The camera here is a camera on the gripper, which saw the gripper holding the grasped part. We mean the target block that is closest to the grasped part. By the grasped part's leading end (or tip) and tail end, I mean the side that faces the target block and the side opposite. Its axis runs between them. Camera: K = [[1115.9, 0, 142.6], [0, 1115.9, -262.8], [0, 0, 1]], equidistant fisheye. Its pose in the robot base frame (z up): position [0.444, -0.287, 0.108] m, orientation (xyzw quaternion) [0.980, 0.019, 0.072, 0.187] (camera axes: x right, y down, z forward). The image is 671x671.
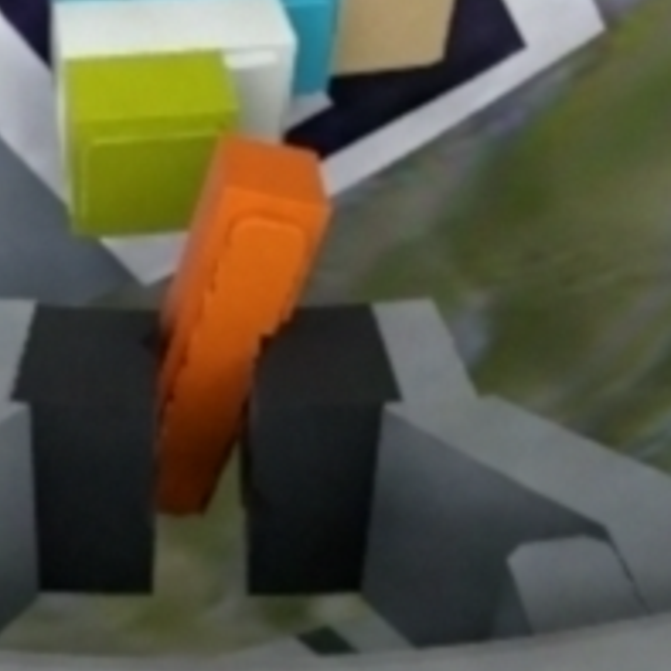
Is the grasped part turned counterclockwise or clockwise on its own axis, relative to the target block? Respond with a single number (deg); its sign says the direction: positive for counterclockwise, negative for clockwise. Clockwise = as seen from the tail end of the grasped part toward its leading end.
-14

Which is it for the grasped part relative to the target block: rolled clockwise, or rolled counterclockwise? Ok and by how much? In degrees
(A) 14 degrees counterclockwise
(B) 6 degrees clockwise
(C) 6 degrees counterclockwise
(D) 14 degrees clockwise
D

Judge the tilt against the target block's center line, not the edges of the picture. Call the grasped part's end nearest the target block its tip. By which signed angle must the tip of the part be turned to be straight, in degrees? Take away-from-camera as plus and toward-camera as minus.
-19°

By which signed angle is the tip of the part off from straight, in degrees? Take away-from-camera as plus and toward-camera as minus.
+19°

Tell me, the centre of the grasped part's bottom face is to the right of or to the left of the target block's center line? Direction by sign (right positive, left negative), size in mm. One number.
3

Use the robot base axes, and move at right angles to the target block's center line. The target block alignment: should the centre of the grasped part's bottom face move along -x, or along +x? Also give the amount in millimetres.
-x, 2 mm

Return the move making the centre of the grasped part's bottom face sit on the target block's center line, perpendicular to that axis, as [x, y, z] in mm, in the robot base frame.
[-2.1, -2.2, 0.0]

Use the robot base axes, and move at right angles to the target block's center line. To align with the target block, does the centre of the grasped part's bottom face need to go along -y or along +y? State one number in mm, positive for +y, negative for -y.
-2

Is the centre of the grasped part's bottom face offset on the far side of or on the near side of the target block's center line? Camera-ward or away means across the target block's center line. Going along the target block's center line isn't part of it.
near side

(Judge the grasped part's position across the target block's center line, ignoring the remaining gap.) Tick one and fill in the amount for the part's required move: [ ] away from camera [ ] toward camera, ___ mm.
Away from camera, 2 mm

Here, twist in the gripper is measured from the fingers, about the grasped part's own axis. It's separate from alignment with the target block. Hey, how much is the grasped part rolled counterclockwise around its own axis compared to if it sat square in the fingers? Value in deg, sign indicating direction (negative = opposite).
-15

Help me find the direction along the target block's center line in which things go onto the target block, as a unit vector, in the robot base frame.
[0.00, 0.00, -1.00]
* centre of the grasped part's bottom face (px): [212, 303]
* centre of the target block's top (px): [156, 189]
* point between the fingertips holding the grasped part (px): [201, 370]
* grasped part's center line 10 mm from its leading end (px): [214, 373]
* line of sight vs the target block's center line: 46 degrees
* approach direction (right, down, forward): [-0.13, -0.37, 0.92]
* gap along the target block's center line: 16 mm
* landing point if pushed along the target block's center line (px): [180, 171]
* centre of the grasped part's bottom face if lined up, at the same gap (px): [185, 320]
